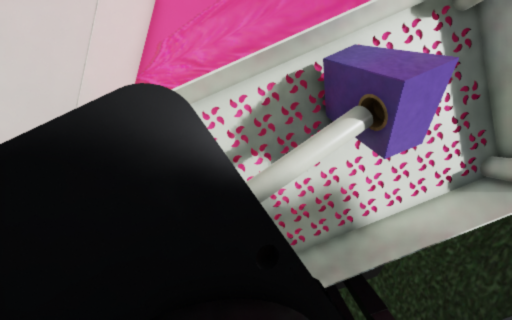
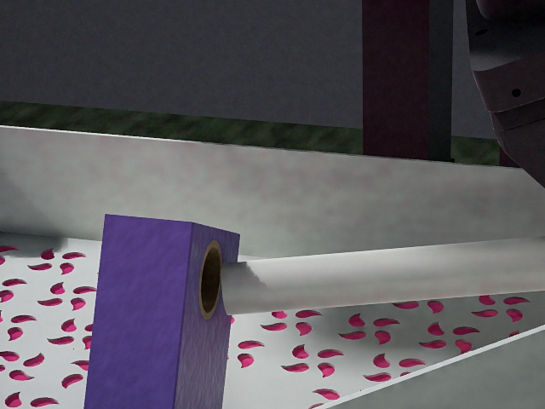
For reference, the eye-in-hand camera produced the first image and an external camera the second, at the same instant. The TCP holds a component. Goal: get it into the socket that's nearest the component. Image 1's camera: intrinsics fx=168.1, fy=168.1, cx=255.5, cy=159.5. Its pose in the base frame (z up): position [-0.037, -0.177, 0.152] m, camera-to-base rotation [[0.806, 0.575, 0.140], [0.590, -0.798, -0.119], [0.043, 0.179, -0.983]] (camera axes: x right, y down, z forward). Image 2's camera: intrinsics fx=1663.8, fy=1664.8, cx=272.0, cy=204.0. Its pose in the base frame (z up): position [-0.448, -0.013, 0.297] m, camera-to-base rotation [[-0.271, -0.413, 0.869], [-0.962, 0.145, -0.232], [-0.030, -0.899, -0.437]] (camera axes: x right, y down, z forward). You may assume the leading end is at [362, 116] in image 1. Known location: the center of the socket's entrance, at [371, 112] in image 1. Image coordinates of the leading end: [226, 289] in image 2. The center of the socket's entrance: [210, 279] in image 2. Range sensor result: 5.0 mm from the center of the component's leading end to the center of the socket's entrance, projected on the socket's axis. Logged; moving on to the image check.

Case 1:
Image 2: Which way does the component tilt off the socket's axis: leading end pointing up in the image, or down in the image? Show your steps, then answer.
Leading end at [226, 289]
50 mm back along its center line: [376, 276]
If it were straight, that would be at [374, 304]
The difference has a component of 27.6 px up in the image
At about 3.08 px/mm, that's 27.6 / 3.08 = 9.0 mm
Its back end leans asin(9.0 / 50) = 10° that way, so its leading end points down in the image
Answer: Down

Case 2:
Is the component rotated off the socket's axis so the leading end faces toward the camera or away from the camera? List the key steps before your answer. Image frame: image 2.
If it were straight, the component would be seen about 75° from end-on
It's seen about 81° from end-on
Its back end leans 81 - 75 = 6° away from the camera, so its leading end points toward the camera
Answer: Toward

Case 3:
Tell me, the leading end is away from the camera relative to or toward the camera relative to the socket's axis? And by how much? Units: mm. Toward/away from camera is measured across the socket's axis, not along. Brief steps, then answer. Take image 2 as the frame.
Image 2: leading end at [226, 289], socket at [210, 279]
Image 1: leading end at [362, 116], socket at [371, 112]
Let g be the gap along the axis, d the offset away from image 2's camera, and s the offset downward in image 2
s ≈ 2.5 mm
In image 2 it looks 5.3 mm out along the axis: 0.96 g + 0.28 d = 5.3
In image 1 it looks -0.2 mm across the axis (down is positive): 0.76 d - 0.66 s = -0.2
Solving: g = 5.0 mm, d = 1.9 mm
Answer: 1.9 mm away

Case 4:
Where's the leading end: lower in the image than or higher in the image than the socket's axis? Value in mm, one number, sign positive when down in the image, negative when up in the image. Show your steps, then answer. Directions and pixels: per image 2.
Leading end at [226, 289], socket at [210, 279]
Gap along the axis ≈ 5.0 mm
Pushed straight in, it lands at [211, 287]
Its miss has a component of 7.4 px down in the image
Scale that way ≈ 3.03 px/mm
Offset = 7.4 / 3.03 = 2.4 mm
Answer: 2.4
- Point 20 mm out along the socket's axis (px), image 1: [344, 124]
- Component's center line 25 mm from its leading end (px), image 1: [333, 136]
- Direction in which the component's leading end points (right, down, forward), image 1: [0.82, -0.57, 0.04]
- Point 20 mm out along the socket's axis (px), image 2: [269, 285]
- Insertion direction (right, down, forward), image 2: [-0.97, -0.09, 0.24]
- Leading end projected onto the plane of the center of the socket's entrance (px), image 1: [368, 113]

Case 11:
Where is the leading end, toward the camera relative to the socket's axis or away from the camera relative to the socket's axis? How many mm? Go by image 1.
3.1 mm away

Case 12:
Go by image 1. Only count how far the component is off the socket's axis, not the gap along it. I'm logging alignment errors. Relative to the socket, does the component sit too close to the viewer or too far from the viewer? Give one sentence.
It sits too far from the viewer.
